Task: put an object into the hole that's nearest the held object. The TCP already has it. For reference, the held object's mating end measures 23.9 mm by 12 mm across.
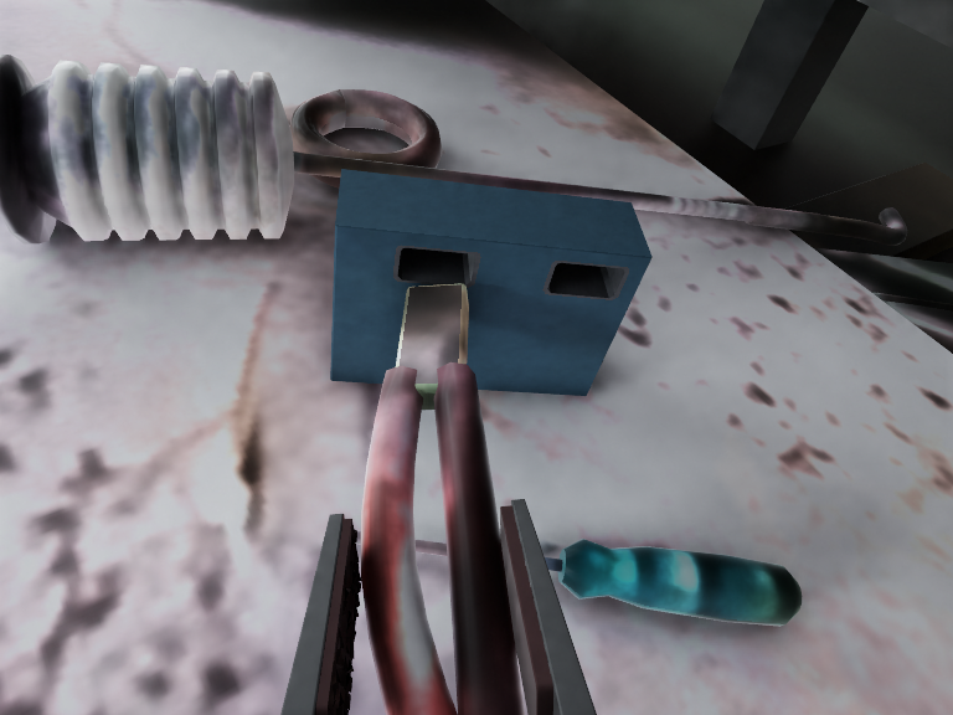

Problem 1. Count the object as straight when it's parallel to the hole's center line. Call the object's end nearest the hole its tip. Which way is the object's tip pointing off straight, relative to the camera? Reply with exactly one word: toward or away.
away
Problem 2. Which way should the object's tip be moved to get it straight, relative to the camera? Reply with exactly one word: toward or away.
toward
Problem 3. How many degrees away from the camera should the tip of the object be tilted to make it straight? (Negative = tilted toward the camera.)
-5°
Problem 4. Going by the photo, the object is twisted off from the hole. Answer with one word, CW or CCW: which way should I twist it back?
CW
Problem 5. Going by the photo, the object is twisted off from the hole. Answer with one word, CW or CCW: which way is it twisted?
CCW
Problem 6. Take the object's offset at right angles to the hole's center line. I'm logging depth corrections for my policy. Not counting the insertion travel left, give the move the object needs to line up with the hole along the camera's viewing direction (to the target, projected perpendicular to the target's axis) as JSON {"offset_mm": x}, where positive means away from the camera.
{"offset_mm": -11.3}
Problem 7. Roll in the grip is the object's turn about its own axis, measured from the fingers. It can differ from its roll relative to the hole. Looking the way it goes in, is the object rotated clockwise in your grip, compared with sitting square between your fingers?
No
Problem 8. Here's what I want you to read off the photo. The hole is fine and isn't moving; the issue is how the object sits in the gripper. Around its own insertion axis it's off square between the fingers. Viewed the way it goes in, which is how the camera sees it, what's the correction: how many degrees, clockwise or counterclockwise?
5 degrees clockwise
